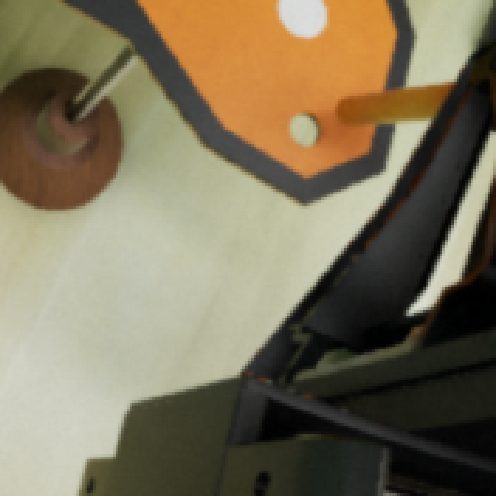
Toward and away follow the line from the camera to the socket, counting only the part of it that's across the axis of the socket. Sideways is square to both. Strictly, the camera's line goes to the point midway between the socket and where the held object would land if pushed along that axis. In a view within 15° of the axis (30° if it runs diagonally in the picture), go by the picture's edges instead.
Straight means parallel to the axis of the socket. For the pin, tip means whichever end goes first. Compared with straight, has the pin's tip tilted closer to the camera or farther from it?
Farther from the camera.

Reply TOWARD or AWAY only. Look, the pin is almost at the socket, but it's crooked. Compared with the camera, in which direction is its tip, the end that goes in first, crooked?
AWAY

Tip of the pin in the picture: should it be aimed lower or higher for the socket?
lower

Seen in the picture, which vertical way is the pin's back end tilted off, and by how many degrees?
Down, 8°

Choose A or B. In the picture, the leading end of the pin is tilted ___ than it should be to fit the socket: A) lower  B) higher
B

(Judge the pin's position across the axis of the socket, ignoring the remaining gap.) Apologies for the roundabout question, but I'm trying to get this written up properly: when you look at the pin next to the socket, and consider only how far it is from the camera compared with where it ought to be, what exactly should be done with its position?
Move it closer to the camera

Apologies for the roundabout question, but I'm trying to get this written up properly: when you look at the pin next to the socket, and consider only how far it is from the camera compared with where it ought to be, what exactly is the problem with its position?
It's too far from the camera

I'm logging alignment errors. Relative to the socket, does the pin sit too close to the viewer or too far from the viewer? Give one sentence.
It sits too far from the viewer.
